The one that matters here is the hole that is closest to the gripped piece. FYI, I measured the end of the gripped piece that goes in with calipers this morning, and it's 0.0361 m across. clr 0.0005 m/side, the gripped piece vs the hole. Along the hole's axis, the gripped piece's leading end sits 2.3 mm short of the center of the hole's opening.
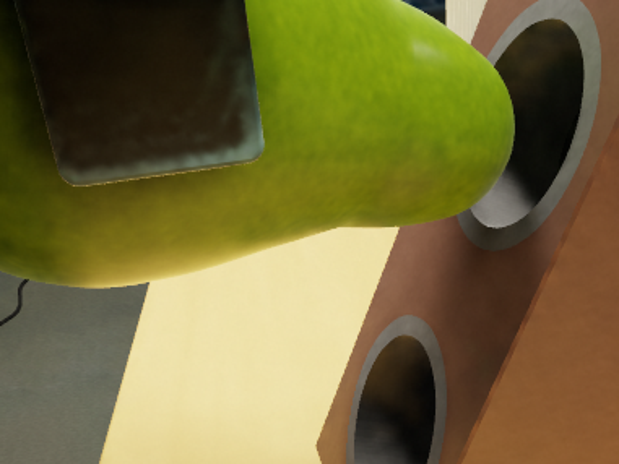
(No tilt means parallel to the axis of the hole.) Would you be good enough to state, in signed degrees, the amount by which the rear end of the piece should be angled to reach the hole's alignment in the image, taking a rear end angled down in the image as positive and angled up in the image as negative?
-3.2°
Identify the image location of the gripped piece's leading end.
(497, 146)
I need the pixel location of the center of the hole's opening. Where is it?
(517, 124)
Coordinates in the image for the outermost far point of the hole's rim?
(473, 111)
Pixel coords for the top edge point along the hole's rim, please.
(552, 18)
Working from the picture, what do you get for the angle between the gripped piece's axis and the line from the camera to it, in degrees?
61.3°
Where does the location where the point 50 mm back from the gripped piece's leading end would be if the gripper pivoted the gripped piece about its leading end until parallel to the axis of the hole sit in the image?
(216, 59)
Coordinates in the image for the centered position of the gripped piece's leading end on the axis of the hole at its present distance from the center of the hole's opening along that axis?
(506, 120)
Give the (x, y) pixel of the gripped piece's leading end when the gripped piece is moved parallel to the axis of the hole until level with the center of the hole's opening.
(508, 150)
